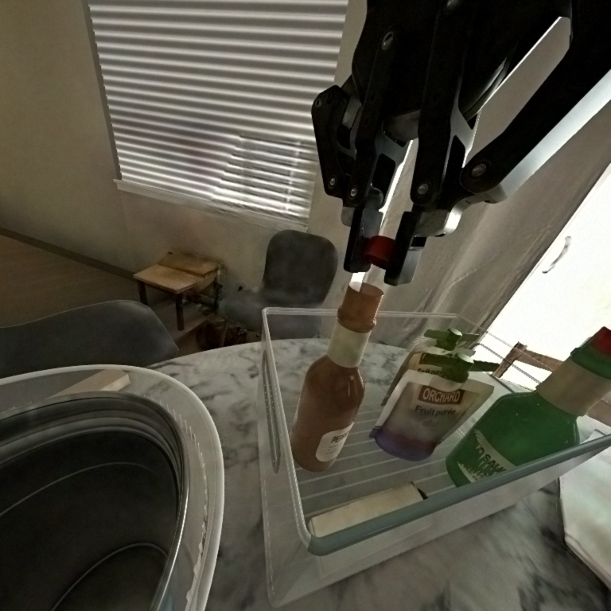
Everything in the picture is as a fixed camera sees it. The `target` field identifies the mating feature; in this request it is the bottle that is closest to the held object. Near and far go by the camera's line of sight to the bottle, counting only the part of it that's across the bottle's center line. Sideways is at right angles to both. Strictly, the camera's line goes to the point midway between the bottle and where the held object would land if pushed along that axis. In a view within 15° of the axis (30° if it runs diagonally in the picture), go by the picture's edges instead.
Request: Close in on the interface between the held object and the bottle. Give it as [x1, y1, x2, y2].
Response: [340, 220, 440, 320]
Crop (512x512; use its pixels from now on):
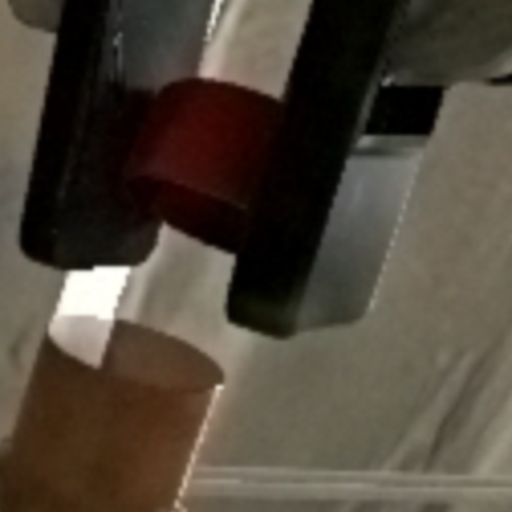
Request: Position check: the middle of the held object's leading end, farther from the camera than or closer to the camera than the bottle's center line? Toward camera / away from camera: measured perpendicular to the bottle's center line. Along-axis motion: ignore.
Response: farther
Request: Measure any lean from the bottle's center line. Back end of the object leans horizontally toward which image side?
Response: Right
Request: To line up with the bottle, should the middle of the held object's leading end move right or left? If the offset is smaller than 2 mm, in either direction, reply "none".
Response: left
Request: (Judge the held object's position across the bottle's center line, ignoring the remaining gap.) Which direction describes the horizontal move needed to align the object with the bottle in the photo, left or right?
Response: Left
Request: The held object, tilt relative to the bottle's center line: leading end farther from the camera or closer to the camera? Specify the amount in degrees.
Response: closer, 24 deg
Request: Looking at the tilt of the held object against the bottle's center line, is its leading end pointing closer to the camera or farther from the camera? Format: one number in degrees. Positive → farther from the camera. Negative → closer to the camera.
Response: -24
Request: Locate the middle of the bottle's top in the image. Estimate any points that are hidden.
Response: (135, 350)
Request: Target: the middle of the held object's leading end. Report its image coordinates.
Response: (213, 222)
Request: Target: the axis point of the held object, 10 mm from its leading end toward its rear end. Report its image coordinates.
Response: (252, 146)
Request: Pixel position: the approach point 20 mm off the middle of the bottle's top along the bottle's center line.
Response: (191, 191)
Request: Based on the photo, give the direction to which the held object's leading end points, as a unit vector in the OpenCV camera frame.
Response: [-0.44, 0.89, 0.09]
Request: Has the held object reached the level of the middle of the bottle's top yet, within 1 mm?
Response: no
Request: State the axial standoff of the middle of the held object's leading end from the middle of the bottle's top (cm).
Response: 1.61 cm
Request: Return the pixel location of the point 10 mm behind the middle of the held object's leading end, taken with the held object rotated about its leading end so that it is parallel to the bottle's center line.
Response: (243, 139)
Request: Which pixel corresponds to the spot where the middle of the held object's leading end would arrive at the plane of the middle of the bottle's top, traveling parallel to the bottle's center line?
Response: (167, 345)
